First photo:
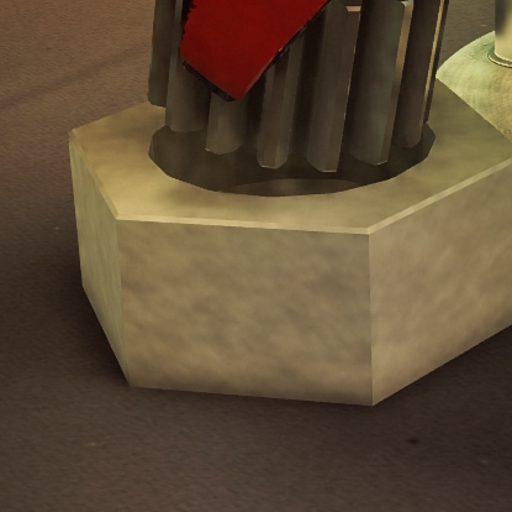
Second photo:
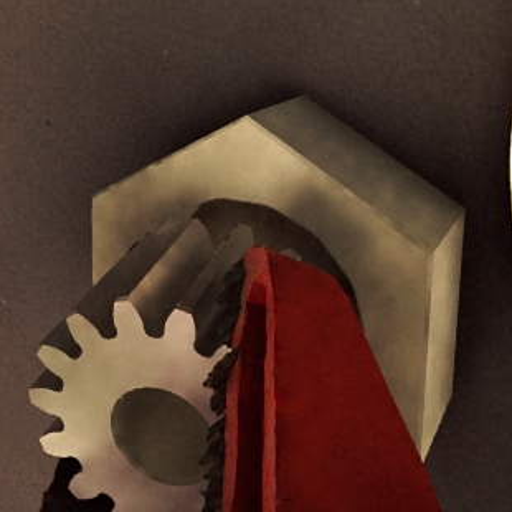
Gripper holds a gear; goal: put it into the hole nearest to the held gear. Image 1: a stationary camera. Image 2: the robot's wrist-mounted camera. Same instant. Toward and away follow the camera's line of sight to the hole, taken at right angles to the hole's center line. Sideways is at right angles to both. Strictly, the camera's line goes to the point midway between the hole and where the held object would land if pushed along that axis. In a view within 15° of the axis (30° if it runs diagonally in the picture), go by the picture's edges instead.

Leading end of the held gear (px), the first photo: (287, 104)
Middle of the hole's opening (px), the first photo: (291, 140)
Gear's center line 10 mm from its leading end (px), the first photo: (295, 43)
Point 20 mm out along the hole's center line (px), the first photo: (286, 13)
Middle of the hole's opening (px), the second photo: (240, 323)
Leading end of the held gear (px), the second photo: (223, 335)
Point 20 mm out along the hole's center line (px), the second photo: (183, 373)
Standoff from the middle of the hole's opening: 5.8 mm
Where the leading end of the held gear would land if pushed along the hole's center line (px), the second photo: (238, 322)
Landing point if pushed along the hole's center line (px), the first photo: (289, 140)
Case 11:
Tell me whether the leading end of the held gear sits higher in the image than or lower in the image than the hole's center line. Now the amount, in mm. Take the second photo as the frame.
Higher, 0.3 mm
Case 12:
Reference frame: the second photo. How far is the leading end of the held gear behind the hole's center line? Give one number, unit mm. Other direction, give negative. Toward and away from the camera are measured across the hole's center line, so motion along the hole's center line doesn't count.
0.1
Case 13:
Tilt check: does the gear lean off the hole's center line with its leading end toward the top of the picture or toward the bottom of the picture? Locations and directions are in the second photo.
Up
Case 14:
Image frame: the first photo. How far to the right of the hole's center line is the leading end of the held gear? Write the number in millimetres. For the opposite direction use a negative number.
-0.3
